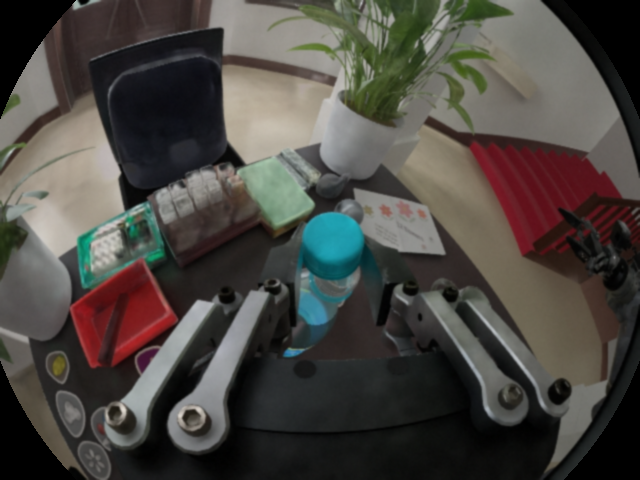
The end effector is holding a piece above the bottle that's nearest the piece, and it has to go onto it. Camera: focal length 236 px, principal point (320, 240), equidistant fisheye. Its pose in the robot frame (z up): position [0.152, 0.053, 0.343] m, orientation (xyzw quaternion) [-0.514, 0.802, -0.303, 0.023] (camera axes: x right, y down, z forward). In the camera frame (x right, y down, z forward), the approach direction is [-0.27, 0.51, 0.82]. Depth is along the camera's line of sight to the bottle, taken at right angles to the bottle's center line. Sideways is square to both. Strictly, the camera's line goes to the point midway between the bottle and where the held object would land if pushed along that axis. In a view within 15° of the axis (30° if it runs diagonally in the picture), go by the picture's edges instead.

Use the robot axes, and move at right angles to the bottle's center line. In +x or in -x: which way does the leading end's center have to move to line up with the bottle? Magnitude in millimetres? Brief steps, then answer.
Move right ≈ 9.6 mm, along [-0.90, -0.44, 0.00]
Move away from the camera ≈ 0.7 mm, along [0.44, -0.90, 0.00]
x: 9.6 × -0.9 + 0.7 × 0.44 = -8.3 mm
Answer: 8.3 mm -x

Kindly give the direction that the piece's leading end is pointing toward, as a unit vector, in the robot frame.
[-0.12, -0.22, -0.97]

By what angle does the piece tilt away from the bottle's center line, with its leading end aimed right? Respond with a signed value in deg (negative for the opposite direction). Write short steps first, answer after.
Leading end at (331, 252)
10 mm back along its center line: (332, 243)
If it were straight, that would be at (337, 243)
The difference has a component of 4.1 px left
At about 2.01 px/mm, that's 4.1 / 2.01 = 2.0 mm
Its upper end leans asin(2.0 / 10) = 12° that way, so its leading end points right
Answer: 12

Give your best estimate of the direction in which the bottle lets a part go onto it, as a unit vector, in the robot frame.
[0.00, 0.00, -1.00]

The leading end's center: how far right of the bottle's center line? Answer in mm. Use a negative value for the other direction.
-9.6

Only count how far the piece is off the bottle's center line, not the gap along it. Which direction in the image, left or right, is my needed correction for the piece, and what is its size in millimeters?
Right, 9.6 mm

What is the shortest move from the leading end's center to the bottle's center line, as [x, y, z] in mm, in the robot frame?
[-8.3, -4.8, 0.0]

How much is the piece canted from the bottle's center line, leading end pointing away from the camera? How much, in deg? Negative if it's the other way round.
9

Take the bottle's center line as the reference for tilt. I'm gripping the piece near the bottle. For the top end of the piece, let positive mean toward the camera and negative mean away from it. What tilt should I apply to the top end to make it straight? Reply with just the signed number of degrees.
-9
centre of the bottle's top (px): (340, 269)
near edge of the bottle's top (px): (329, 284)
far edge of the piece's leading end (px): (346, 232)
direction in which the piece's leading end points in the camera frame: [-0.02, 0.52, 0.85]
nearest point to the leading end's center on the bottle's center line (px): (346, 263)
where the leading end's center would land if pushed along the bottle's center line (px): (326, 259)
